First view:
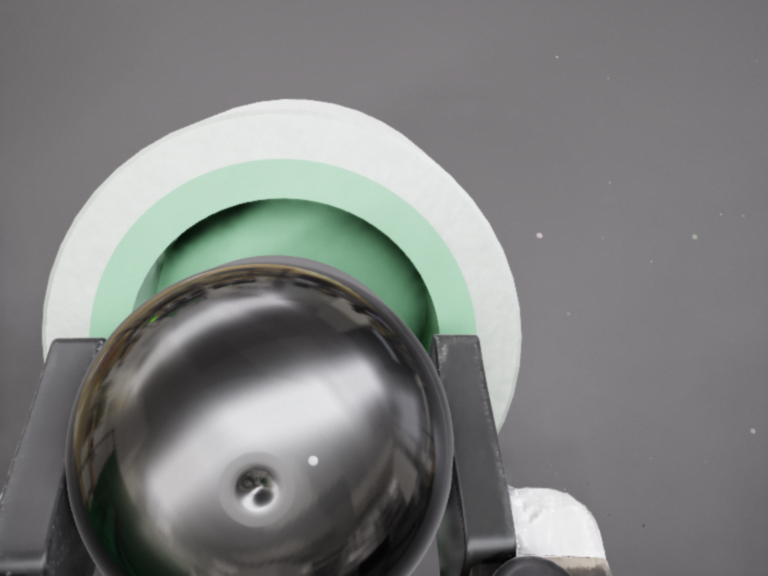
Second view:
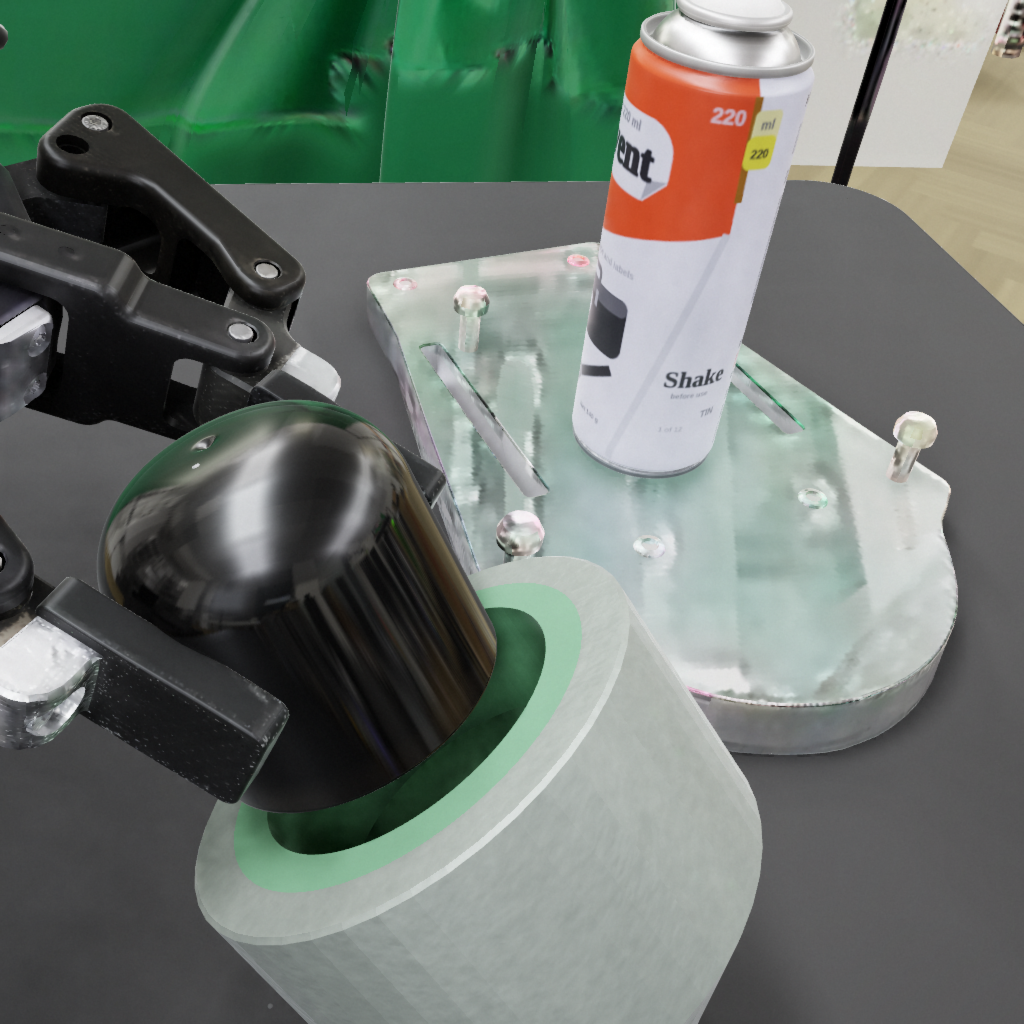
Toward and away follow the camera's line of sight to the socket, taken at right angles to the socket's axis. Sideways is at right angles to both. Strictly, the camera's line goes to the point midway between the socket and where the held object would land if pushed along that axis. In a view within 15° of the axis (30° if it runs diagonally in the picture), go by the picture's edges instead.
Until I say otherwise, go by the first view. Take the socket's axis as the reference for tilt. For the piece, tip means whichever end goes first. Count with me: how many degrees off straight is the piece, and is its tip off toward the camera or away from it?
12 degrees, away from the camera.
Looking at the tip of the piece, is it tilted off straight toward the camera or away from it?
Away
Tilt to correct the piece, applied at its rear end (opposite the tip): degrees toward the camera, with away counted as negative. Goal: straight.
-12°
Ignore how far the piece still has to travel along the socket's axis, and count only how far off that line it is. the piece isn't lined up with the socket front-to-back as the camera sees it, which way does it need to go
forward, toward the camera
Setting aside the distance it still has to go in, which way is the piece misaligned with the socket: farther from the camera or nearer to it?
Farther
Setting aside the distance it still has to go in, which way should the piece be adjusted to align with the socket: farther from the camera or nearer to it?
Nearer
